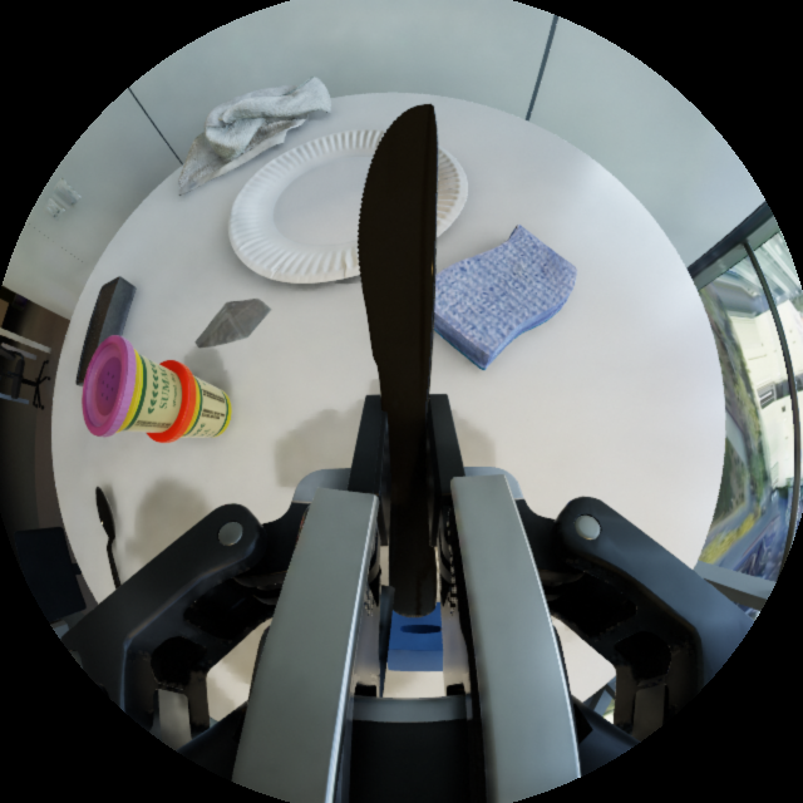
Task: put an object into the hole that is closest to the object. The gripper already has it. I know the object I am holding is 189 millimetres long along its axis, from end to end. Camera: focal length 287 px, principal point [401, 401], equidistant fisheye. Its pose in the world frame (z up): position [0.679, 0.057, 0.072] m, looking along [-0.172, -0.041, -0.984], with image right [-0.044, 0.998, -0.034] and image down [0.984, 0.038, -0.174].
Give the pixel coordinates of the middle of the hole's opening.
[420, 629]
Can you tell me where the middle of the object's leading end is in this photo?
[413, 616]
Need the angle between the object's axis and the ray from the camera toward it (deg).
30.1°
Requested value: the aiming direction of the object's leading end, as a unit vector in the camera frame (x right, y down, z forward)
[0.03, 0.96, 0.29]
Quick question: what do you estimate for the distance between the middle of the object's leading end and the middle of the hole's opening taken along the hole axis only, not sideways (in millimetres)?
27 mm
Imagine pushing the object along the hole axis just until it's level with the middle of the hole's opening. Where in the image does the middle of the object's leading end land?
[412, 640]
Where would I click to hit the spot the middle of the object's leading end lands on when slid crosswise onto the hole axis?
[422, 604]
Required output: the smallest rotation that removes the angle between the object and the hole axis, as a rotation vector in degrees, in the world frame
[0, -1, -1]
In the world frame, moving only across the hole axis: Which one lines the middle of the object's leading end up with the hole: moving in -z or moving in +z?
-z
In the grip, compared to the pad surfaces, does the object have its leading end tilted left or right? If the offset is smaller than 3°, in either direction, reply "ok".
ok
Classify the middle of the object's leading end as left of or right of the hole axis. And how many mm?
left, 4 mm
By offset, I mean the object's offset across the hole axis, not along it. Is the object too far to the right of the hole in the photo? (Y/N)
N
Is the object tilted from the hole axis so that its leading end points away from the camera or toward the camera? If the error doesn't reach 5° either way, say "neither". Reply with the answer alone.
neither
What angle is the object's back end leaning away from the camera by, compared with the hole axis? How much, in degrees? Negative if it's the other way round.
-0.8
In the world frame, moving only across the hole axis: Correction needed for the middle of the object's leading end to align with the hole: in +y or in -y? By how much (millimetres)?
+y, 4 mm
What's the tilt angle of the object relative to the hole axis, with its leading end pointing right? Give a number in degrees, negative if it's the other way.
0.7
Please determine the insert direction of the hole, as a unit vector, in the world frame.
[0.90, 0.04, -0.44]
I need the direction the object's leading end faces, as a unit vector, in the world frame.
[0.89, 0.05, -0.45]
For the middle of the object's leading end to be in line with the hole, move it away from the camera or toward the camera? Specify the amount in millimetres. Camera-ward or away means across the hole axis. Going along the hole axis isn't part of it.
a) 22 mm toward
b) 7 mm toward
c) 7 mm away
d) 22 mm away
c
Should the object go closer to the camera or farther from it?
Farther
